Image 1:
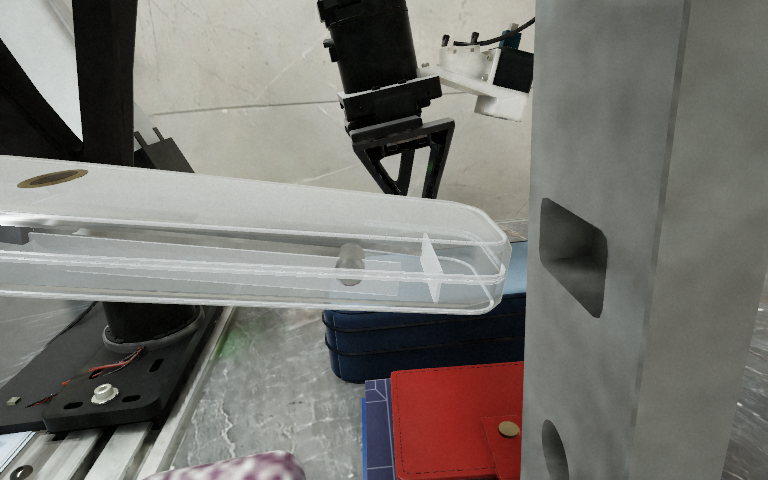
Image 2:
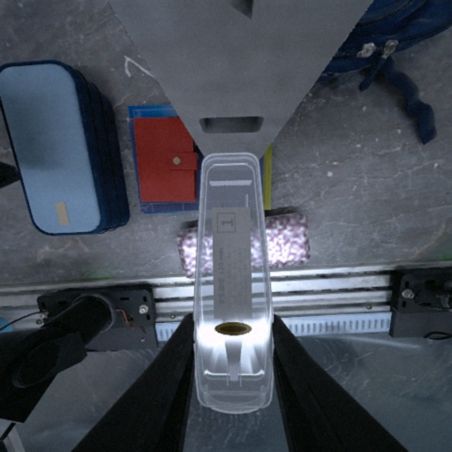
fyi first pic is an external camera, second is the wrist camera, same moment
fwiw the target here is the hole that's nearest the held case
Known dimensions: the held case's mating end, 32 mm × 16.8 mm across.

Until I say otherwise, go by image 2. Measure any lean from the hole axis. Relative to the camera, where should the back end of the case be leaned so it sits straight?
Away from the camera

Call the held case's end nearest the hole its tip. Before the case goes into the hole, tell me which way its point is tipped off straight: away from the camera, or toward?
Away
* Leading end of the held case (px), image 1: (493, 254)
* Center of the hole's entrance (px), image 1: (567, 250)
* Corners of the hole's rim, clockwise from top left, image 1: (541, 193), (609, 235), (601, 324), (538, 261)
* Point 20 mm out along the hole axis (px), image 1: (477, 258)
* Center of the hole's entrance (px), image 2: (231, 125)
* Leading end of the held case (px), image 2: (230, 157)
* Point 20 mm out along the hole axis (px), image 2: (231, 164)
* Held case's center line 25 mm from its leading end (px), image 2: (230, 201)
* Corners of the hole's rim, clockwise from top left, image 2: (197, 118), (265, 116), (258, 132), (204, 133)
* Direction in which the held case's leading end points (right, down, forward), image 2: [-0.02, -1.00, 0.01]
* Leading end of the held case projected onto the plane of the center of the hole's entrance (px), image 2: (229, 125)
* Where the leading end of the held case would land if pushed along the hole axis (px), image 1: (565, 249)

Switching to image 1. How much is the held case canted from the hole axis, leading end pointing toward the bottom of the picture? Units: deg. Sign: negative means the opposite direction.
9

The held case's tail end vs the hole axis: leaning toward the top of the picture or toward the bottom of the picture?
Up
